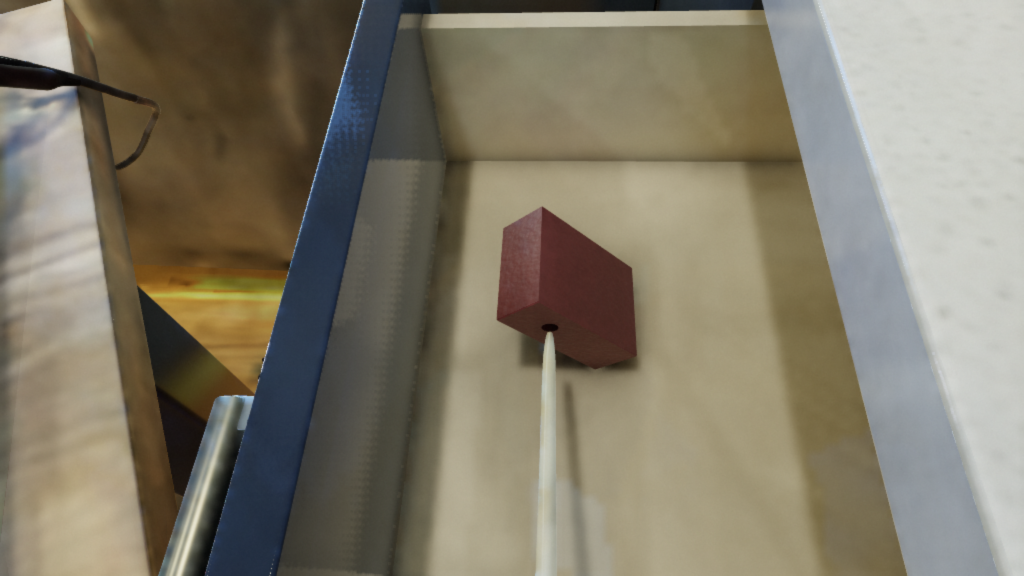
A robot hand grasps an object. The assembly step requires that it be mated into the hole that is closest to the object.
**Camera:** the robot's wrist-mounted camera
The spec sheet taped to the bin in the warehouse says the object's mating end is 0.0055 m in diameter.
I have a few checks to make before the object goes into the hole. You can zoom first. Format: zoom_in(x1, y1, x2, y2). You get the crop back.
zoom_in(500, 290, 620, 410)
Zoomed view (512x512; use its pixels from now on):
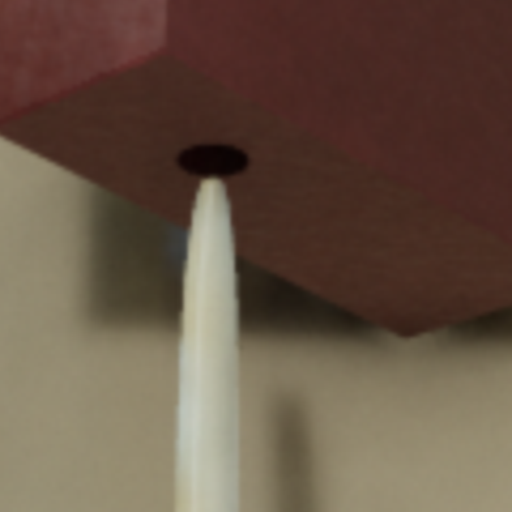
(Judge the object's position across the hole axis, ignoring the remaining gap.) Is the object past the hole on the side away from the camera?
No
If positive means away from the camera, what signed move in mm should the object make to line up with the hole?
+8.5 mm
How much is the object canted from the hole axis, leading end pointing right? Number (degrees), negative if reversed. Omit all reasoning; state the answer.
0
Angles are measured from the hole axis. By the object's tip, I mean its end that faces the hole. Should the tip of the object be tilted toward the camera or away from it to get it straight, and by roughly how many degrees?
Toward the camera, 23°
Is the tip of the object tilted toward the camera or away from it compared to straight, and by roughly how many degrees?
Away from the camera, 23°
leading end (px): (212, 183)
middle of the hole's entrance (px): (212, 160)
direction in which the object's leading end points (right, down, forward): [0.06, -0.59, 0.80]
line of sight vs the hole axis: 63 degrees
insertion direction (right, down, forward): [0.05, -0.86, 0.51]
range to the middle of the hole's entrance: 28.9 cm
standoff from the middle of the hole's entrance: 7.1 mm
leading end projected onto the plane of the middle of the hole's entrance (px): (213, 123)
